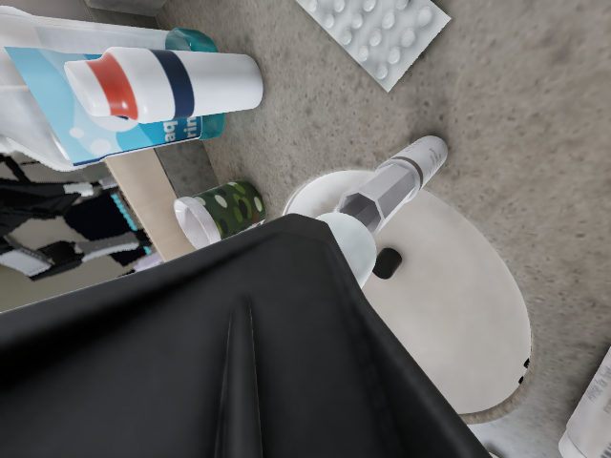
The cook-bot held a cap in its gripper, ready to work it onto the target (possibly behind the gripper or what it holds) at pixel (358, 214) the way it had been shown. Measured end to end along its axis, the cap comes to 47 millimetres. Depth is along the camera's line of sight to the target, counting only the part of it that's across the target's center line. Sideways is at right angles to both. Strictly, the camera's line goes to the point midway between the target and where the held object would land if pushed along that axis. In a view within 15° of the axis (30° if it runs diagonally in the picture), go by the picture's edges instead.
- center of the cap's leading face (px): [340, 246]
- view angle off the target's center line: 37.7°
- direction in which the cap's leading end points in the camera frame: [0.53, -0.34, 0.78]
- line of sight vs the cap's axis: 34.4°
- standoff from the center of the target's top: 23.0 mm
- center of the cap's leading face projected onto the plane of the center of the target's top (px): [366, 221]
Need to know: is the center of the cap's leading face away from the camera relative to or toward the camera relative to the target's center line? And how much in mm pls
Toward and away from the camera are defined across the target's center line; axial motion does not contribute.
toward, 0.1 mm
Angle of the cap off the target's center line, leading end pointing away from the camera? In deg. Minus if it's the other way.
12.3
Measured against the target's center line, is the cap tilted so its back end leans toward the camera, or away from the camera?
toward
